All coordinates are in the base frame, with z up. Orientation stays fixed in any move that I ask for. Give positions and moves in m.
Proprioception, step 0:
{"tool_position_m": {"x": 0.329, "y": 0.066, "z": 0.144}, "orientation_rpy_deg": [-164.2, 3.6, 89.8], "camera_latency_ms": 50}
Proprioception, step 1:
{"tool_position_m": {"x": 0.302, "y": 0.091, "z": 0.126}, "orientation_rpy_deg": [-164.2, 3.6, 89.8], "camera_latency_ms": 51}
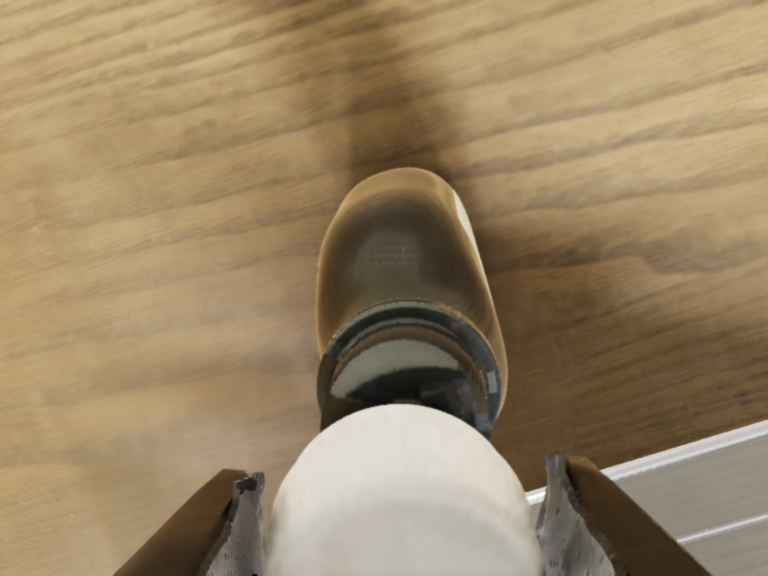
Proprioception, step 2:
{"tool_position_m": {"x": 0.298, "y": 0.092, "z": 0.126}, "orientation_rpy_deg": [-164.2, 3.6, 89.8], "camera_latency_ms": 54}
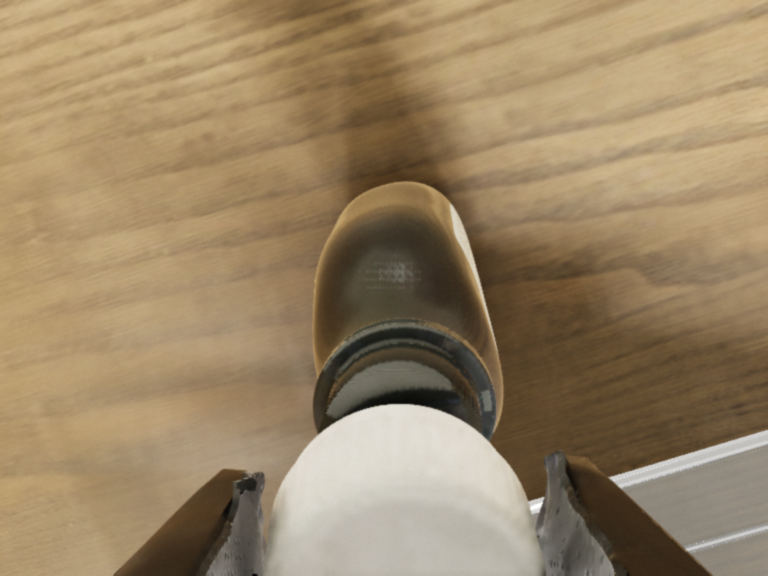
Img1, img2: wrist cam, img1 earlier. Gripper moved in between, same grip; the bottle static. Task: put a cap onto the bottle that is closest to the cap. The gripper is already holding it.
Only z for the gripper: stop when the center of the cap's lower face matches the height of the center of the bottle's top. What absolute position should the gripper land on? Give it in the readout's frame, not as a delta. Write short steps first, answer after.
Now at {"x": 0.298, "y": 0.092, "z": 0.126}
Move by {"x": 0.000, "y": 0.000, "z": -0.016}
x: 0.298 + 0.000 = 0.298
y: 0.092 + 0.000 = 0.092
z: 0.126 - 0.016 = 0.110
So: {"x": 0.298, "y": 0.092, "z": 0.110}
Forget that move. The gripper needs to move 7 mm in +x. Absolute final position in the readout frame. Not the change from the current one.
{"x": 0.305, "y": 0.092, "z": 0.126}
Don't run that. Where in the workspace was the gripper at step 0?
{"x": 0.329, "y": 0.066, "z": 0.144}
